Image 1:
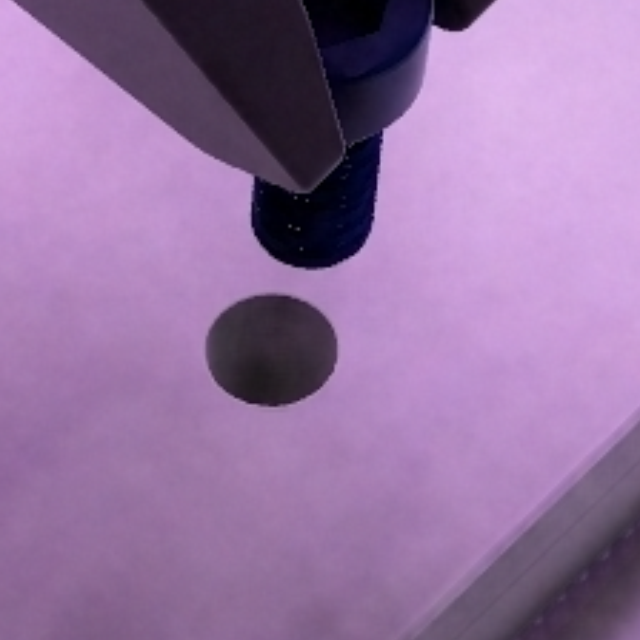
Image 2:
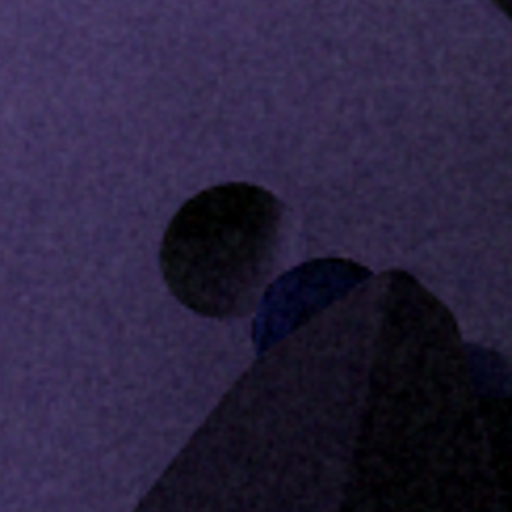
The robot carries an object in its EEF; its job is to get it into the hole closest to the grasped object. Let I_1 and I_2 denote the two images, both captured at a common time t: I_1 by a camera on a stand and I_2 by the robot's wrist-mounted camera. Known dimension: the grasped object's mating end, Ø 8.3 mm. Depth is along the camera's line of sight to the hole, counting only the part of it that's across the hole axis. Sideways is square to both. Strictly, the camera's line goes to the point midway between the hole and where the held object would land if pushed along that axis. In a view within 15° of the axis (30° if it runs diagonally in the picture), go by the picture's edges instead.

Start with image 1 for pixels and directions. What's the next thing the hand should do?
Swing the object's tail end 4° to the left and 4° away from the viewer, pivoting on its leading end. Shift the object 2.9 mm to the left and 1.5 mm away from the viewer. Then slide it straight in.
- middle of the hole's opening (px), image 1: x=271, y=349
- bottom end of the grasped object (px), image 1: x=311, y=219
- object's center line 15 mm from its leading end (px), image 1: x=326, y=104
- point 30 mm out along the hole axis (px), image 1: x=264, y=102
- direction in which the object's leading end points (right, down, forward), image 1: [-0.08, 0.49, 0.87]
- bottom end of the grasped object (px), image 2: x=319, y=321
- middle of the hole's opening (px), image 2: x=232, y=252
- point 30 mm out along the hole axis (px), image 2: x=336, y=461
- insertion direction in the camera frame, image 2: [-0.18, -0.30, 0.94]
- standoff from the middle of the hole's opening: 18.3 mm
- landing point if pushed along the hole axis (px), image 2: x=258, y=208
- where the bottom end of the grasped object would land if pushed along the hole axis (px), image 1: x=314, y=366
